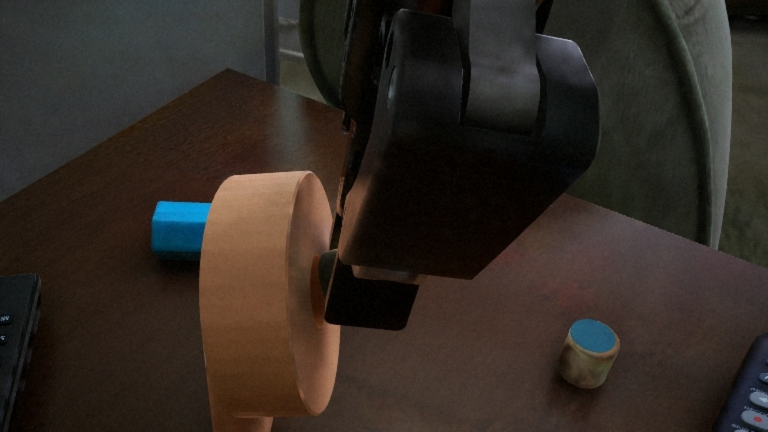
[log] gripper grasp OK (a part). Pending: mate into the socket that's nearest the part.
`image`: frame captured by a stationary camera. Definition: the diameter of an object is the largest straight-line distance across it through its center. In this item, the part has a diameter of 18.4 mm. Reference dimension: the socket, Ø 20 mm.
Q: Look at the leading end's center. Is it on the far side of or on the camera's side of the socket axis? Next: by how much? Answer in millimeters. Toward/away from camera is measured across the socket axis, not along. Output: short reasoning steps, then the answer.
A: Leading end at [328, 285], socket at [318, 290]
Gap along the axis ≈ 2.2 mm
Pushed straight in, it lands at [320, 285]
Its miss has a component of 2.3 px away from the camera
Scale that way ≈ 0.77 px/mm
Offset = 2.3 / 0.77 = 3.0 mm
Answer: 3.0 mm to the far side
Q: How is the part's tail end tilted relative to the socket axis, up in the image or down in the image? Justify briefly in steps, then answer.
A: Leading end at [328, 285]
10 mm back along its center line: [362, 277]
If it were straight, that would be at [364, 283]
The difference has a component of 6.2 px up in the image
At about 3.65 px/mm, that's 6.2 / 3.65 = 1.7 mm
Its tail end leans asin(1.7 / 10) = 10° that way, so its leading end points down in the image
Answer: up
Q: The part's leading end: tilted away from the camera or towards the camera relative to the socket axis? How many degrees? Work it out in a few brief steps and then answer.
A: If it were straight, the part would be seen about 79° from end-on
It's seen about 74° from end-on
Its tail end leans 79 - 74 = 5° towards the camera, so its leading end points away from the camera
Answer: 5° away
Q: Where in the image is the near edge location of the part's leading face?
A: [319, 285]
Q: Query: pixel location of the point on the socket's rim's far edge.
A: [326, 290]
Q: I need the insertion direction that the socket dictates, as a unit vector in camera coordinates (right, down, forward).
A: [-0.99, 0.06, 0.12]
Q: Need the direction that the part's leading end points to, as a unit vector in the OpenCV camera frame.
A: [-0.96, 0.23, 0.17]
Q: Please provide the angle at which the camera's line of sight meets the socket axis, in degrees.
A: 78
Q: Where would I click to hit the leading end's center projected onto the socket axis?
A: [326, 290]
